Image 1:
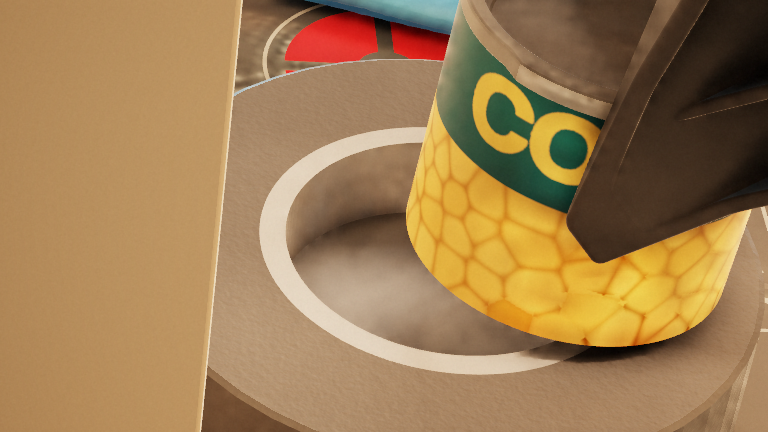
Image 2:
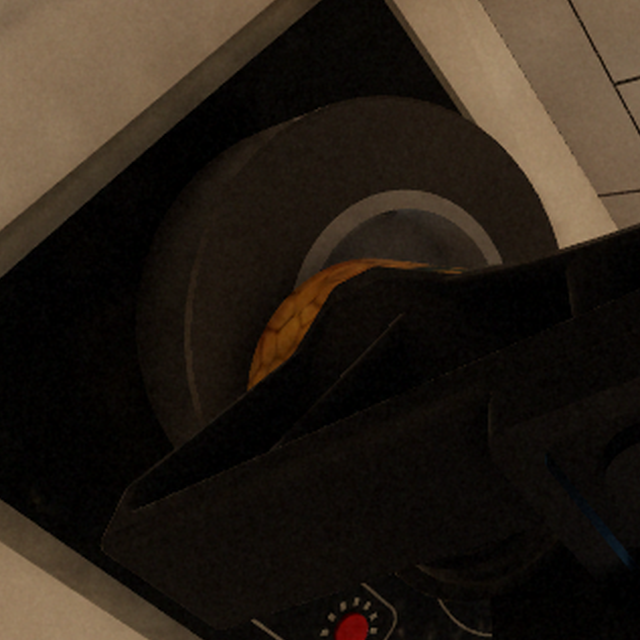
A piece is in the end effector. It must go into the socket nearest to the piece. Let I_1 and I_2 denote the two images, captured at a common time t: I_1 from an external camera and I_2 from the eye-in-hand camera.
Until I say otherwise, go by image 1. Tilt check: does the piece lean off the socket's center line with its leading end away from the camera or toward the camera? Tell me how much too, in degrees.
toward, 3°
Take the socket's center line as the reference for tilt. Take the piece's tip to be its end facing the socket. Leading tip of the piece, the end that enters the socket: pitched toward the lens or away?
Toward the lens
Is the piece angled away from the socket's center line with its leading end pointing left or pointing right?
left
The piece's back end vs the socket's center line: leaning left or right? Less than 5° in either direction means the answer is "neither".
neither
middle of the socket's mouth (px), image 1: [450, 243]
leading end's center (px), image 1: [565, 242]
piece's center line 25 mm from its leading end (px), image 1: [594, 140]
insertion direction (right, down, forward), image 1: [-0.11, 0.77, 0.63]
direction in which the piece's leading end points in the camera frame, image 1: [-0.18, 0.79, 0.58]
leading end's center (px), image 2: [366, 382]
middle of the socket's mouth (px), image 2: [413, 327]
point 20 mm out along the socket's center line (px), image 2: [458, 331]
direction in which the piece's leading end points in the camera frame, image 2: [-0.58, -0.11, 0.81]
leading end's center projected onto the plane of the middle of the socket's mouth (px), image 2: [357, 380]
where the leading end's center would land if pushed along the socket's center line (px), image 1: [562, 259]
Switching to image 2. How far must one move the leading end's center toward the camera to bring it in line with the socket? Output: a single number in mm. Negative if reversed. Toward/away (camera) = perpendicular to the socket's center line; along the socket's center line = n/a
-15.2
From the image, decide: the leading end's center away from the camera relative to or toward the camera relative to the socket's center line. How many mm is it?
toward, 15.2 mm
